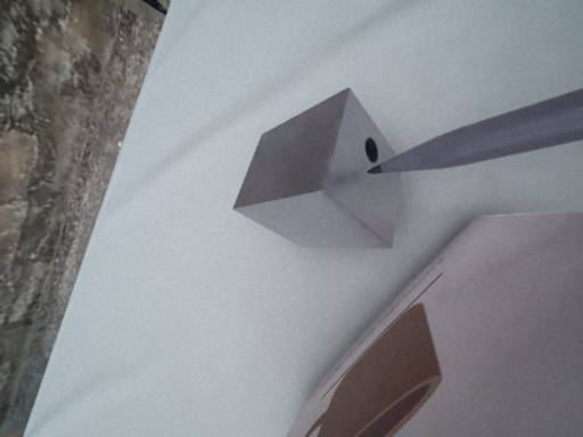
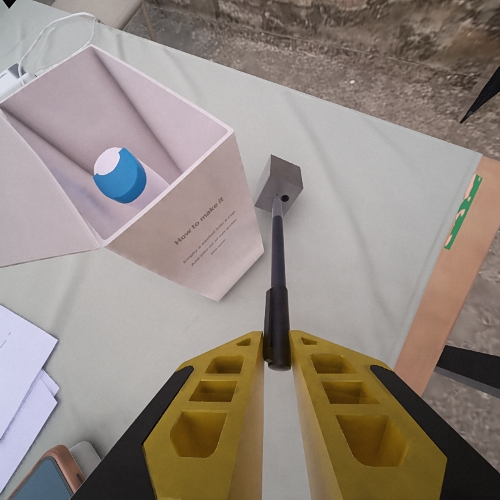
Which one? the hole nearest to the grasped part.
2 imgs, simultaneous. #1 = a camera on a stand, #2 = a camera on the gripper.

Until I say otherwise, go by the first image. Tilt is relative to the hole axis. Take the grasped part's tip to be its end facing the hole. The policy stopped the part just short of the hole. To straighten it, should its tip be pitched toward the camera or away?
Its tip should be pitched toward the camera.
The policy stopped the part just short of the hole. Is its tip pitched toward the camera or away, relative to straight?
Its tip is pitched away from the camera.
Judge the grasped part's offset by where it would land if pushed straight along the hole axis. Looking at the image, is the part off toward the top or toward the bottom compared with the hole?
It's off toward the bottom of the image.
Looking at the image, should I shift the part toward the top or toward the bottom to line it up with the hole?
Shift it toward the top of the image.
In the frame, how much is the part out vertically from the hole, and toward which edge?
5.9 mm, toward the bottom edge
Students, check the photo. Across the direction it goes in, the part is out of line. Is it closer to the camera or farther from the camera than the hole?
Closer
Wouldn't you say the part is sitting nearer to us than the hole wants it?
Yes
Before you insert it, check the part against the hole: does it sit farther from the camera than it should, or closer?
Closer
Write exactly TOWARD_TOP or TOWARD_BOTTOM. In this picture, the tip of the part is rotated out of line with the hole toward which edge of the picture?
TOWARD_BOTTOM
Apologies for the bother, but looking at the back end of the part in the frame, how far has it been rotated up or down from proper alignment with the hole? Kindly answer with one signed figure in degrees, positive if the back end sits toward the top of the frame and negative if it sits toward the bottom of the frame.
+2°
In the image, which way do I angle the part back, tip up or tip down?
Tip up
